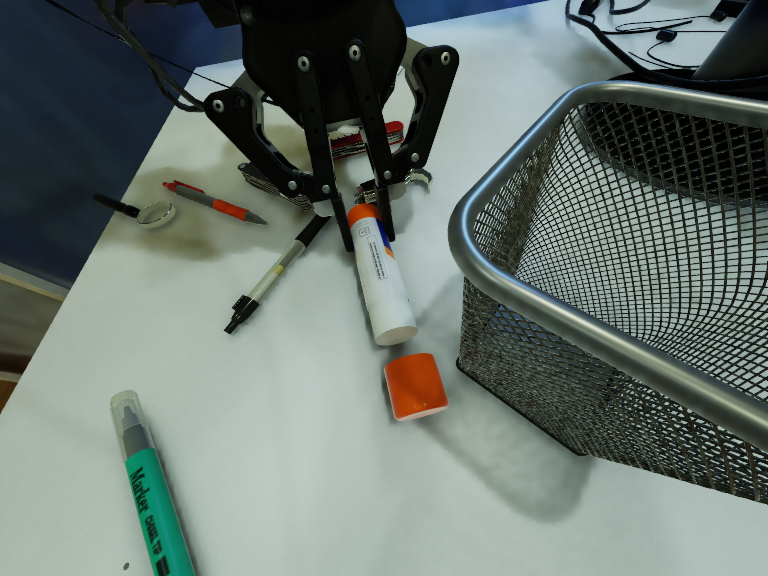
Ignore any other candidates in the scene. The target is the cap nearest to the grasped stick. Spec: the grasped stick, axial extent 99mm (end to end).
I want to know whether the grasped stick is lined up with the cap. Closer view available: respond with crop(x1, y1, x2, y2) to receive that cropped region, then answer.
crop(300, 250, 530, 480)
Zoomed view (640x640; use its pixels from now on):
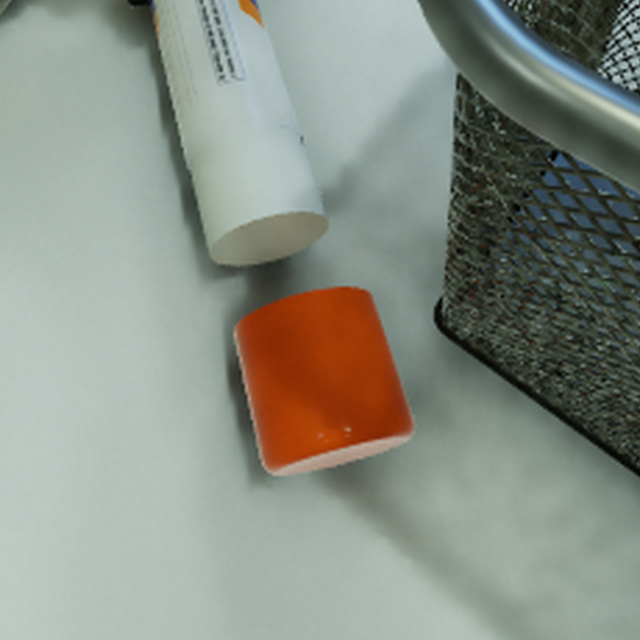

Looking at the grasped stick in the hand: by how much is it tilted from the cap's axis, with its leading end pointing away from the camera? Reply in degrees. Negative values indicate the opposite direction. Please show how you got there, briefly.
Leading end at (269, 240)
50 mm back along its center line: (215, 47)
If it were straight, that would be at (219, 49)
The difference has a component of 2.9 px nearer to the camera
At about 2.57 px/mm, that's 2.9 / 2.57 = 1.1 mm
Its back end leans asin(1.1 / 50) = 1° that way, so its leading end points further from the camera
So: 1

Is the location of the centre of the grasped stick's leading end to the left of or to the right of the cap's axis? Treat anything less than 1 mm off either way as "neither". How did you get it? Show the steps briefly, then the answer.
Leading end at (269, 240), cap at (303, 314)
Gap along the axis ≈ 15.6 mm
Pushed straight in, it lands at (289, 315)
Its miss has a component of 13.3 px to the left
Scale that way ≈ 5.25 px/mm
Offset = 13.3 / 5.25 = 2.5 mm
So: Left
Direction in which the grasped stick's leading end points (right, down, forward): [0.23, 0.82, -0.52]
